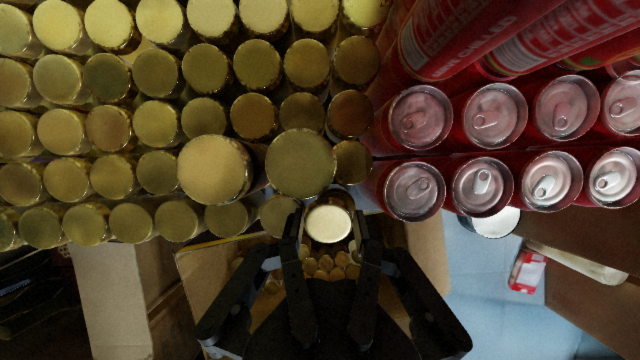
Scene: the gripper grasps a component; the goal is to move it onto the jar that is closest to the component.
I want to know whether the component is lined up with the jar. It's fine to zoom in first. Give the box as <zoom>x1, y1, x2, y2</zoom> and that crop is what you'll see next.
<zoom>260, 150, 370, 260</zoom>
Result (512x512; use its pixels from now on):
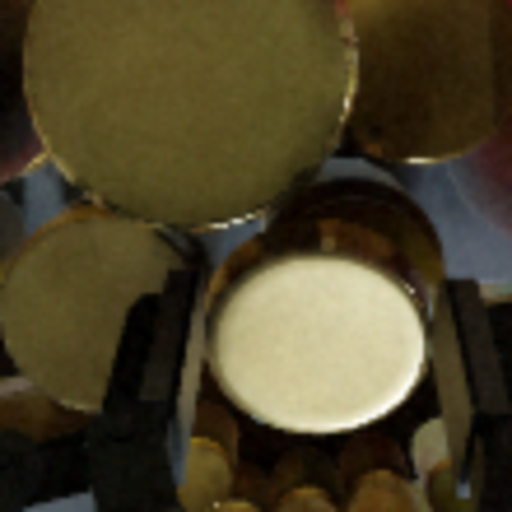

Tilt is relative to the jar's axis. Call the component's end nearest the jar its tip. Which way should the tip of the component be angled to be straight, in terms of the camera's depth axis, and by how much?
Away from the camera, 17°

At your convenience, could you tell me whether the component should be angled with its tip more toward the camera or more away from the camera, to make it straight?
Away
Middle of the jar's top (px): [358, 295]
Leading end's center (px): [317, 317]
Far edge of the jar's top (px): [377, 380]
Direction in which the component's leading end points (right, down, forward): [0.03, -0.39, 0.92]
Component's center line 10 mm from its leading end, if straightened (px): [319, 331]
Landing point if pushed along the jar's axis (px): [314, 300]
